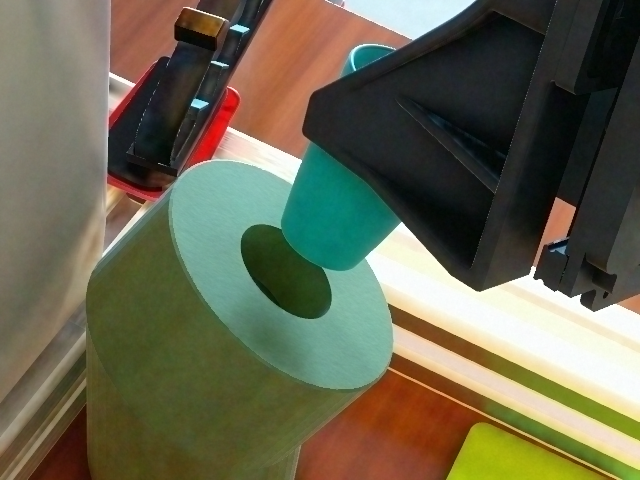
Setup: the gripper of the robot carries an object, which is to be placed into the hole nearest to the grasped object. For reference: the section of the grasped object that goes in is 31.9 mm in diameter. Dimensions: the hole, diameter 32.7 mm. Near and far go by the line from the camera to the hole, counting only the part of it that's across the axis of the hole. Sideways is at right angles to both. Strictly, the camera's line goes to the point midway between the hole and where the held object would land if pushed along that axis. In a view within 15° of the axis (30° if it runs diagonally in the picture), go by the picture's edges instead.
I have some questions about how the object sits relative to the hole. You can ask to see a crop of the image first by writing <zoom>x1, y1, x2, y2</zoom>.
<zoom>160, 130, 420, 390</zoom>
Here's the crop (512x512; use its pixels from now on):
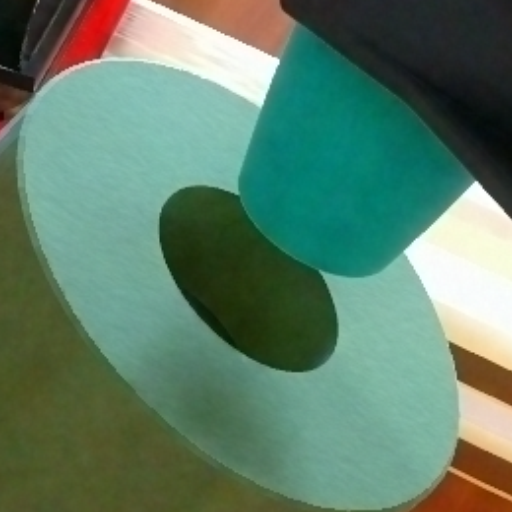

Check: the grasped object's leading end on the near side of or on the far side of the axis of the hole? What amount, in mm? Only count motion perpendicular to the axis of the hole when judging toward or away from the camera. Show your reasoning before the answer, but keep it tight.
Leading end at [312, 221], hole at [249, 277]
Gap along the axis ≈ 13.7 mm
Pushed straight in, it lands at [252, 277]
Its miss has a component of 1.9 px to the far side
Scale that way ≈ 3.77 px/mm
Offset = 1.9 / 3.77 = 0.5 mm
Answer: far side, 0.5 mm

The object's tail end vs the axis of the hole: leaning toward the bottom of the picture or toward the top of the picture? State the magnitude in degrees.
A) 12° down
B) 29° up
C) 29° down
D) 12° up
D
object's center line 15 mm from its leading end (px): [363, 142]
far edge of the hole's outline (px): [293, 236]
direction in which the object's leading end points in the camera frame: [-0.47, 0.73, 0.49]
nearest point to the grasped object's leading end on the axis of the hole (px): [309, 221]
